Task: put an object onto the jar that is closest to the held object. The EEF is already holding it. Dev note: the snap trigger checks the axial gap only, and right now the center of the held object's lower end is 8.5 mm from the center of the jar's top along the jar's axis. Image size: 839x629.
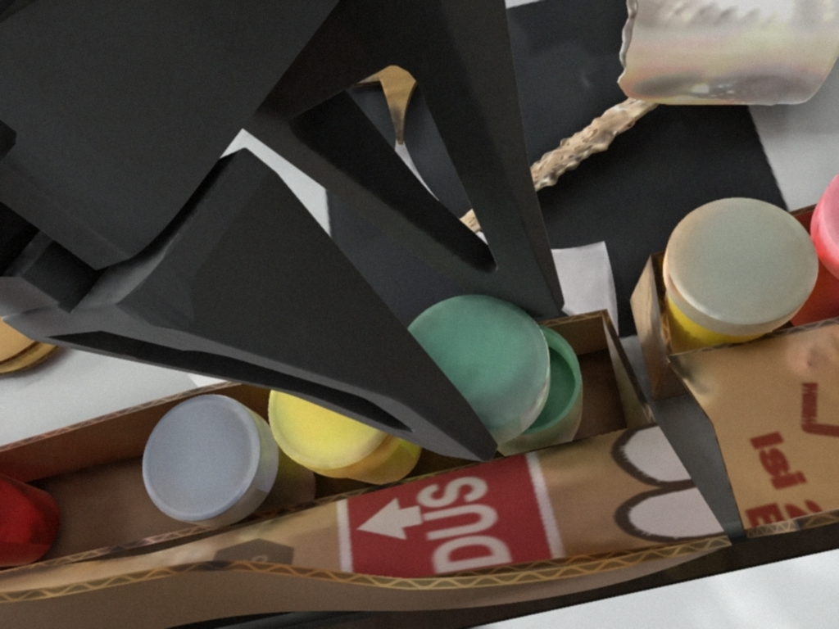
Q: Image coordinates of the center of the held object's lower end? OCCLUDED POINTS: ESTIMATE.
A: (474, 378)

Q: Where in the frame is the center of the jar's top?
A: (520, 376)

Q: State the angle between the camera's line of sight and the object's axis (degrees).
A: 25.7

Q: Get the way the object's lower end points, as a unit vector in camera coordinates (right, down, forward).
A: [0.16, 0.50, 0.85]

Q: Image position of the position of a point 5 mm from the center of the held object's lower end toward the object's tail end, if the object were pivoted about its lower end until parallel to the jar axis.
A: (471, 371)

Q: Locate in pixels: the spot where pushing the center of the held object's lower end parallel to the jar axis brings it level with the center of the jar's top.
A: (479, 390)

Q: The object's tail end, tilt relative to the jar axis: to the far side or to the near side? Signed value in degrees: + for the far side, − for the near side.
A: +7.8

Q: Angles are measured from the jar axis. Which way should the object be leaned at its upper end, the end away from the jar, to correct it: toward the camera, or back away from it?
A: Toward the camera

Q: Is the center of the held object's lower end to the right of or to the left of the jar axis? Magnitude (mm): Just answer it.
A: 9 mm left

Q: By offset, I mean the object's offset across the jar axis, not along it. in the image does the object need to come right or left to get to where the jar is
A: right

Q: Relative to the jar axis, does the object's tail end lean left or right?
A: Right

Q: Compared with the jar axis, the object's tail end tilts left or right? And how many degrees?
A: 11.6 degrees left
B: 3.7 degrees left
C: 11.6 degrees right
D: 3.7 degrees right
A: D

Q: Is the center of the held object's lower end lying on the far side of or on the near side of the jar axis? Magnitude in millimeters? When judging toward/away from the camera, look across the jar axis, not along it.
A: 0 mm
